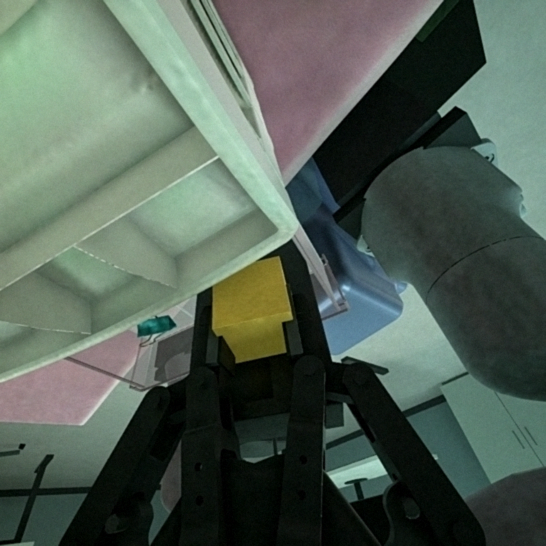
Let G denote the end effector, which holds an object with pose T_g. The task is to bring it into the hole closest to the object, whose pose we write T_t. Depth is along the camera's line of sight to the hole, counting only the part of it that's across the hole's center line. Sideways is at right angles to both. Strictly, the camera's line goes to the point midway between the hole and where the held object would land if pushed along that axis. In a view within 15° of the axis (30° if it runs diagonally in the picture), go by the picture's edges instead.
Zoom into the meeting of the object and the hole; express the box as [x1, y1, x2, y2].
[130, 240, 350, 460]
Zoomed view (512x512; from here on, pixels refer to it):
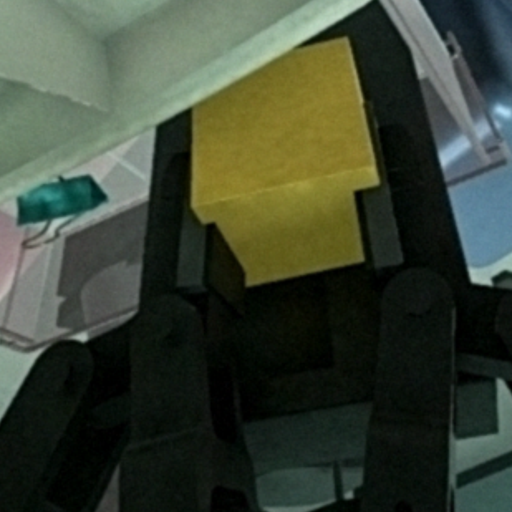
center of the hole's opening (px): [246, 297]
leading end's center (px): [312, 204]
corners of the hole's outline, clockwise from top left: [172, 239], [318, 211], [334, 366], [162, 397]
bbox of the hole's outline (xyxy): [162, 211, 334, 397]
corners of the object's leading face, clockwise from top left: [238, 161], [370, 131], [398, 254], [244, 288]
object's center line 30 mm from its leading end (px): [281, 130]
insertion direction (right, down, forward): [0.19, 0.66, 0.73]
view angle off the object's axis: 33°
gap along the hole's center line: 3 mm
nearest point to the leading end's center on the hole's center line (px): [242, 292]
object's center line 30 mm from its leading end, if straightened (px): [281, 129]
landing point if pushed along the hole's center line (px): [314, 209]
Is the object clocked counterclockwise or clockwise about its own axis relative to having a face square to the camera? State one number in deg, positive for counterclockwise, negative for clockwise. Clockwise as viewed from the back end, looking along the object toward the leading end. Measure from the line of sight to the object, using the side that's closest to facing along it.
-13
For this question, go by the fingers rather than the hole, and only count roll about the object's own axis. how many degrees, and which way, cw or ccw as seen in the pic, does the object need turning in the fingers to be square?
6° cw
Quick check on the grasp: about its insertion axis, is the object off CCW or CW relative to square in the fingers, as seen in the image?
CCW
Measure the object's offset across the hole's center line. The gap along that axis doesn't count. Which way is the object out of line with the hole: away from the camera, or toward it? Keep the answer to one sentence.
It is out of line away from the camera.
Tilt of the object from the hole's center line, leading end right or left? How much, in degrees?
0°
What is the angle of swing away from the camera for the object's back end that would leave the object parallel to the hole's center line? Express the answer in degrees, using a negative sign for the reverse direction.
0
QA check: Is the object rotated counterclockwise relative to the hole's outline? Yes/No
Yes
